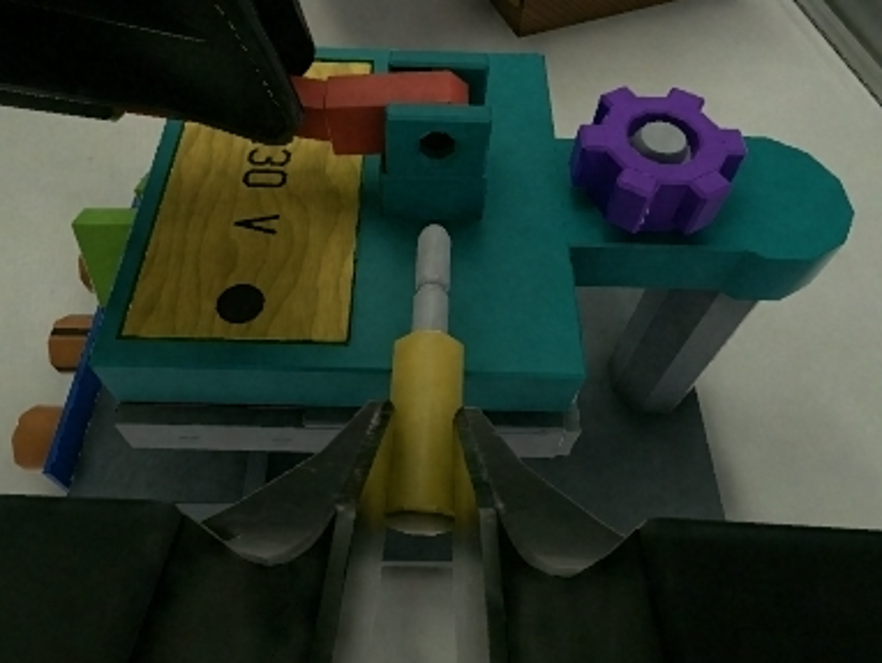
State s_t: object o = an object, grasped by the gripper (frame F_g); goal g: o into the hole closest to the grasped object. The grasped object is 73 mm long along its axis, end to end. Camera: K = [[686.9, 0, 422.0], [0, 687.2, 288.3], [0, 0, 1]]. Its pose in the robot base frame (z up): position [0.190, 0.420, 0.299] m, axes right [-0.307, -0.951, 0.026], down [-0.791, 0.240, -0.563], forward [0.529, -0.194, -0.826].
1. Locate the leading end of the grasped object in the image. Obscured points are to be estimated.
(435, 230)

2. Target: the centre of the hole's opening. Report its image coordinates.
(437, 149)

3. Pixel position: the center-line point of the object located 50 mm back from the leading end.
(425, 413)

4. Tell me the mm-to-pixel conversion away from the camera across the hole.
2.7

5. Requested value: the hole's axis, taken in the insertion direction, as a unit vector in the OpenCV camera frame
[0.03, -0.83, 0.56]

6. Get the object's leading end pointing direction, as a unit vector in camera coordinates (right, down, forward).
[0.05, -0.82, 0.58]

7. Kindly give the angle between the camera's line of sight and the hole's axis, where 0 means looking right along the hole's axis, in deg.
44 deg

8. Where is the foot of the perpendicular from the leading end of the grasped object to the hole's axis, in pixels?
(435, 225)

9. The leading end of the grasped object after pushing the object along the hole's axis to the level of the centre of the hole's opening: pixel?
(436, 154)

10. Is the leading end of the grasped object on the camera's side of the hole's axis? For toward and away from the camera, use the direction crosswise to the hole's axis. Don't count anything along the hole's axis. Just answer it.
no

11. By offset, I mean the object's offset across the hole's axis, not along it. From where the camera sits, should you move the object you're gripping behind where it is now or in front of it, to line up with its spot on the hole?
In front

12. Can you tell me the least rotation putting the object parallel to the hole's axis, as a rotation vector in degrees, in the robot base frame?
[0, -1, 1]

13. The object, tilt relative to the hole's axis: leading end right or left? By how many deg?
right, 1 deg

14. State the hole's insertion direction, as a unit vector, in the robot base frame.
[0.94, -0.34, 0.01]

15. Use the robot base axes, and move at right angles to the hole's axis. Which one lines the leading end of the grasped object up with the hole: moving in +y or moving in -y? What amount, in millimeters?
0 mm

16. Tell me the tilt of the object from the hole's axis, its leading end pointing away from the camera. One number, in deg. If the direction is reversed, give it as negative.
1
